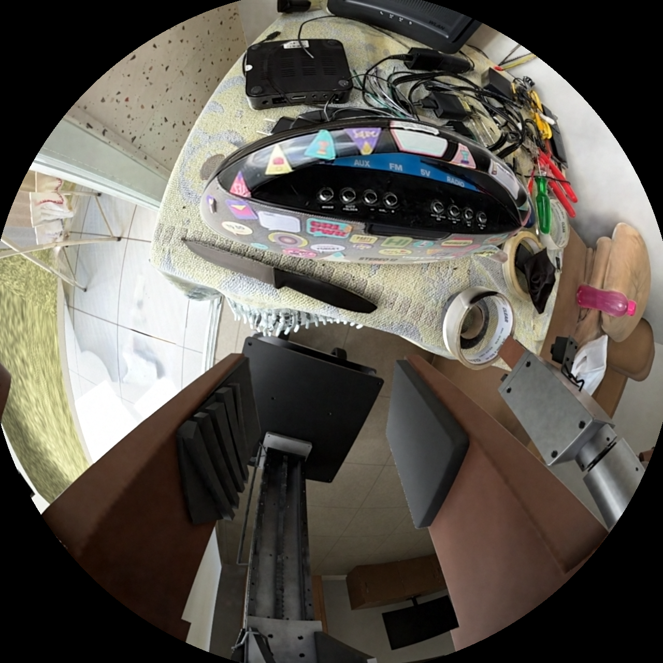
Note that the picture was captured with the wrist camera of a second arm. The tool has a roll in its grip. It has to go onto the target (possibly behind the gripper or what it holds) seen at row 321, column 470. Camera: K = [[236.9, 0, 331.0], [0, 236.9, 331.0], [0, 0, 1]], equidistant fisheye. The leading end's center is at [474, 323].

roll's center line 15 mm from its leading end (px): [482, 327]
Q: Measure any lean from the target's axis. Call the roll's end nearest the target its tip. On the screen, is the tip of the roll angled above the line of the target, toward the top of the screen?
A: Yes
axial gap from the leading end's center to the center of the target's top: 8.2 mm
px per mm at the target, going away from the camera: 0.6
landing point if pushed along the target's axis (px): [470, 322]
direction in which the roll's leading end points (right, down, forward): [-0.08, -0.33, 0.94]
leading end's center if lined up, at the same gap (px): [474, 323]
